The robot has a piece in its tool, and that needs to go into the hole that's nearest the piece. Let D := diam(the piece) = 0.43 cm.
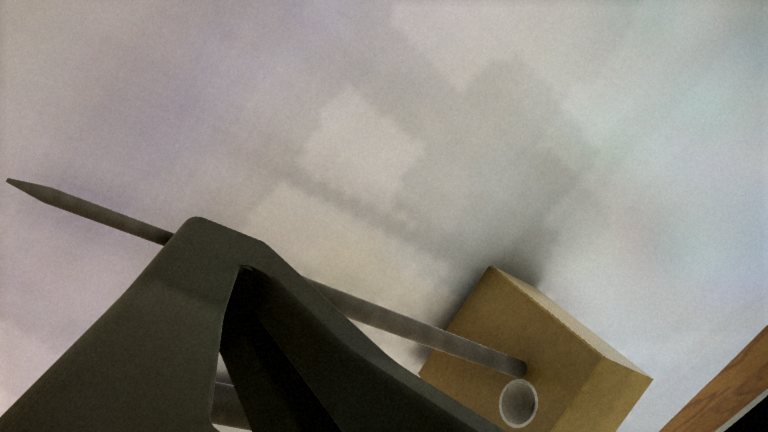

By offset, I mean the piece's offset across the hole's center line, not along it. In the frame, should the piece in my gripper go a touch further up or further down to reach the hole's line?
down

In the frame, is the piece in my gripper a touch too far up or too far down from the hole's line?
up

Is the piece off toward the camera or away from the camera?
away from the camera

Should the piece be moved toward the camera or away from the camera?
toward the camera

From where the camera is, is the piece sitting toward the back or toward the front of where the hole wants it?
back
